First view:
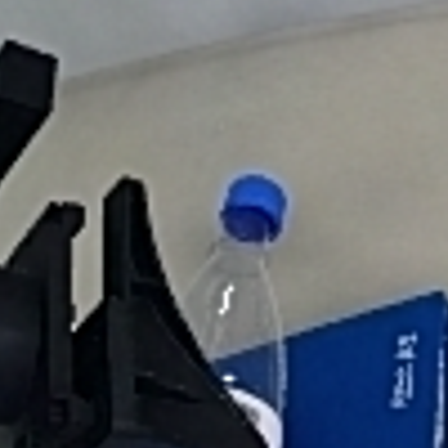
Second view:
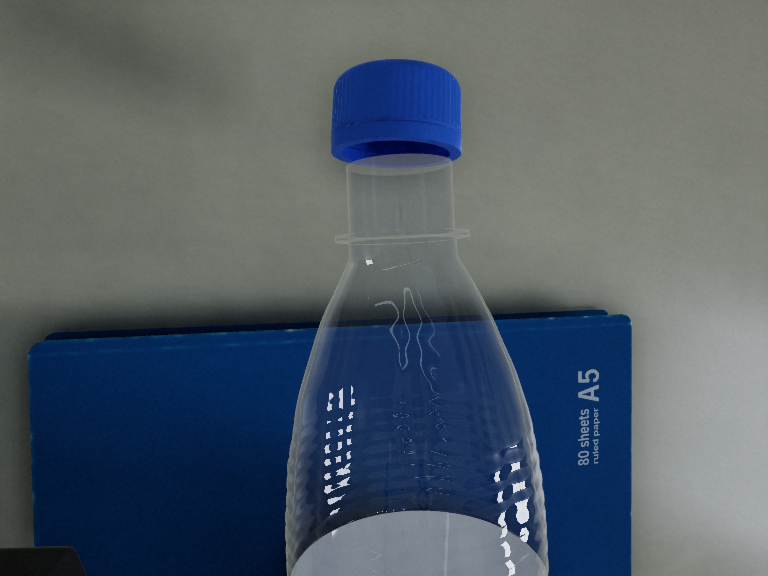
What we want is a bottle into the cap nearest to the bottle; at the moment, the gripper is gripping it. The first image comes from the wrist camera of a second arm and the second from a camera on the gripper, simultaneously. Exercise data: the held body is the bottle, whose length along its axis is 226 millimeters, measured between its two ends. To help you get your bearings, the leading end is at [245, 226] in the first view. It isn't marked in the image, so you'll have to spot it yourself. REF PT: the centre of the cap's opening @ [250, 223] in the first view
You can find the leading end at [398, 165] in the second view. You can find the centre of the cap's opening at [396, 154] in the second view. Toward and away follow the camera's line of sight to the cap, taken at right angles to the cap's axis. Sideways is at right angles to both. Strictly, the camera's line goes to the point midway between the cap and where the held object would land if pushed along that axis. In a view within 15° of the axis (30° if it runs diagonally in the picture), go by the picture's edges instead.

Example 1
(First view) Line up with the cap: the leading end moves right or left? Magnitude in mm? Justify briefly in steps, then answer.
Leading end at [245, 226], cap at [250, 223]
Gap along the axis ≈ 3.2 mm
Pushed straight in, it lands at [246, 220]
Its miss has a component of 4.1 px left
Scale that way ≈ 1.99 px/mm
Offset = 4.1 / 1.99 = 2.1 mm
Final answer: Right, 2.1 mm

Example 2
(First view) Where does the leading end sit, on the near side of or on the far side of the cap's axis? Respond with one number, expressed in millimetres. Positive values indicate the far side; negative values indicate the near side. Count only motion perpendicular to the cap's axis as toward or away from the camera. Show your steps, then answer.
The first view: leading end at [245, 226], cap at [250, 223]
The second view: leading end at [398, 165], cap at [396, 154]
Let g be the gap along the axis, d the offset away from the first view's camera, and s the offset to the right in the first view
s ≈ -2.1 mm
In the first view it looks 1.7 mm out along the axis: 0.83 g + 0.56 d = 1.7
In the second view it looks 0.7 mm across the axis (right is positive): -0.91 d + 0.41 s = 0.7
Solving: g = 3.2 mm, d = -1.7 mm
Final answer: -1.7

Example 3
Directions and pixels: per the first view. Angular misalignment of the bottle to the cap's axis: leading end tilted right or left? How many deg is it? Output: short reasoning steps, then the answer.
Leading end at [245, 226]
50 mm back along its center line: [228, 319]
If it were straight, that would be at [223, 321]
The difference has a component of 4.2 px right
At about 2.1 px/mm, that's 4.2 / 2.1 = 2.0 mm
Its tail end leans asin(2.0 / 50) = 2° that way, so its leading end points left
Final answer: Left, 2°

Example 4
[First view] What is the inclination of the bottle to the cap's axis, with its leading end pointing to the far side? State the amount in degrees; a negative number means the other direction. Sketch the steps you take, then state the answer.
If it were straight, the bottle would be seen about 56° from end-on
It's seen about 53° from end-on
Its tail end leans 56 - 53 = 3° to the near side, so its leading end points to the far side
Final answer: 3
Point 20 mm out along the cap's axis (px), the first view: [241, 260]
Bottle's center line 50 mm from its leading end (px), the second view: [408, 374]
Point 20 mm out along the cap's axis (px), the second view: [394, 237]
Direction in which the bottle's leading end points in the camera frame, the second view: [-0.05, -1.00, -0.03]
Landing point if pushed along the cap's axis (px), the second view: [399, 152]
